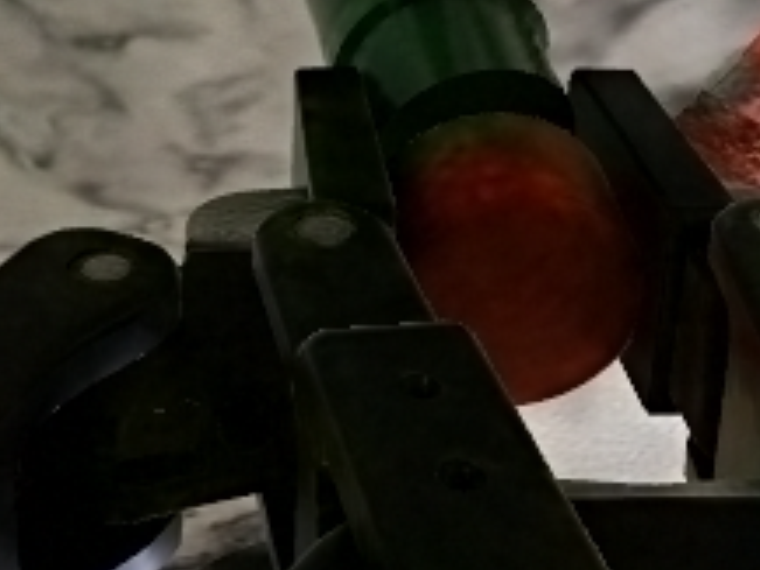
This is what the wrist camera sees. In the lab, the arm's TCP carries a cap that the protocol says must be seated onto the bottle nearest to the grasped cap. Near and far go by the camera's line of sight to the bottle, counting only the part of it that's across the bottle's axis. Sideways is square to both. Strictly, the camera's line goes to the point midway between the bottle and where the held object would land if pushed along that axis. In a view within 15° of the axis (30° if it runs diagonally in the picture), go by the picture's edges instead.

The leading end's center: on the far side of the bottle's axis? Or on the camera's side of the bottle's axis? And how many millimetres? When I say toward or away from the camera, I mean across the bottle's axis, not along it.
0.2 mm to the far side
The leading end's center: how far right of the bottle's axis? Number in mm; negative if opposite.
-1.7
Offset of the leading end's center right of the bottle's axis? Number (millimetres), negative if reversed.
-1.7
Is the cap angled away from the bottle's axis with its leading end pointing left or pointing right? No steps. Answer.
right
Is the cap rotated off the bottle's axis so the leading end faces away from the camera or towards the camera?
away
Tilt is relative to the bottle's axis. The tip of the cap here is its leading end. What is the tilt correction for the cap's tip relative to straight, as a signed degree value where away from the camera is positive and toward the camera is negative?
-13.8°
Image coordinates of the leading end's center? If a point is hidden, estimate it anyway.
(485, 217)
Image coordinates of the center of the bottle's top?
(474, 147)
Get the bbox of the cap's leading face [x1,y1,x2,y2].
[360, 110, 609, 315]
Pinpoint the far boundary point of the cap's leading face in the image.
(520, 308)
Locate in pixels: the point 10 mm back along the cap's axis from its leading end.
(503, 276)
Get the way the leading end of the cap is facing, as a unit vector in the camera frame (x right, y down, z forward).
[-0.01, -0.48, 0.88]
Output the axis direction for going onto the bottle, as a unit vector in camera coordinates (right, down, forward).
[-0.14, -0.64, 0.76]
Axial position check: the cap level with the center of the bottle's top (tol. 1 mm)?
no
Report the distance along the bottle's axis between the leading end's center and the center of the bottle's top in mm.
9.4 mm
